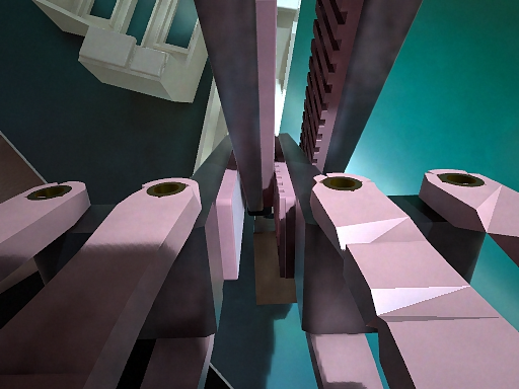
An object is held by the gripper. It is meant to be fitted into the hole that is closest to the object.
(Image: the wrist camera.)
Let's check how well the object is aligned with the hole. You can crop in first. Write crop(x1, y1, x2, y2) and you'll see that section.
crop(180, 130, 320, 270)
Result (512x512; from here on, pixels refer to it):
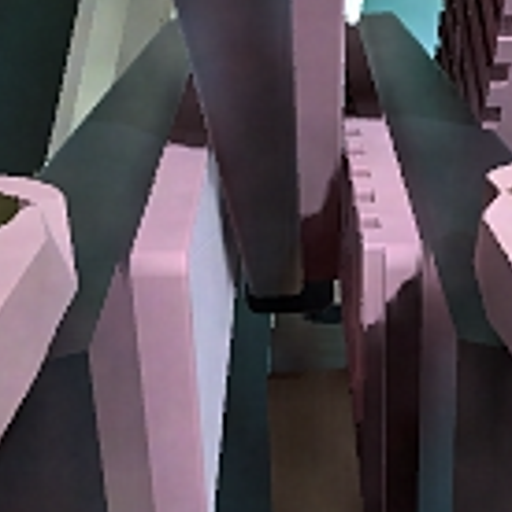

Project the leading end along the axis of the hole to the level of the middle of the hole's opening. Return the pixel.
(289, 315)

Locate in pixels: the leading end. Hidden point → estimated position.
(289, 309)

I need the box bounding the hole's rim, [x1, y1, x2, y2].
[309, 301, 440, 322]

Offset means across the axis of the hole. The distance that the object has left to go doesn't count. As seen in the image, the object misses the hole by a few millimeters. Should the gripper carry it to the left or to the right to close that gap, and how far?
To the right, 9.2 mm

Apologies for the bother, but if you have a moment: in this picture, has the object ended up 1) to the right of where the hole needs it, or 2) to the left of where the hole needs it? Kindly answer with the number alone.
2

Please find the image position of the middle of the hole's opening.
(373, 311)

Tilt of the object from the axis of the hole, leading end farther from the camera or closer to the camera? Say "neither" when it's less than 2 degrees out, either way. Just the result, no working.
farther

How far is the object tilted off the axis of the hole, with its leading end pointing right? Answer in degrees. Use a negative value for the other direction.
-1

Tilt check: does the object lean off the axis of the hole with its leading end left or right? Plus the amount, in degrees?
left, 1 degree

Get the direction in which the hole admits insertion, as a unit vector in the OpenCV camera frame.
[0.04, 0.99, 0.13]

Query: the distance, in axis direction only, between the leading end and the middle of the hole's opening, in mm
0.6 mm

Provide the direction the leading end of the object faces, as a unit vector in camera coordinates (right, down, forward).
[0.03, 0.97, 0.25]

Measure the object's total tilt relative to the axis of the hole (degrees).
7 degrees
